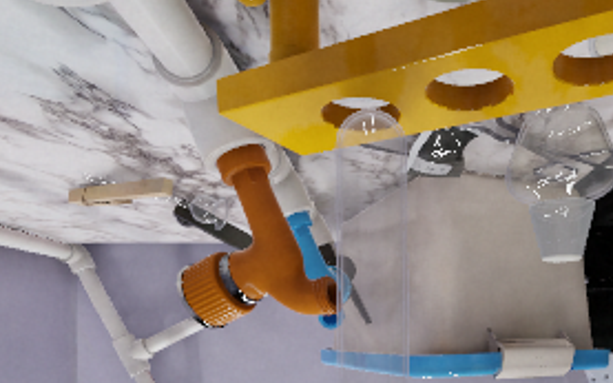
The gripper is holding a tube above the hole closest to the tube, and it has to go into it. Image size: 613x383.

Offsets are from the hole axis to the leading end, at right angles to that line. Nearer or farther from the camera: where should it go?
farther
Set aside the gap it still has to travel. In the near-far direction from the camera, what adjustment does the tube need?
Move it farther from the camera.
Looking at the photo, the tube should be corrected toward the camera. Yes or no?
No
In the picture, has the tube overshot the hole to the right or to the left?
It has overshot to the right.
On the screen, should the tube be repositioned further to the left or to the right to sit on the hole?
It should be repositioned further to the left.
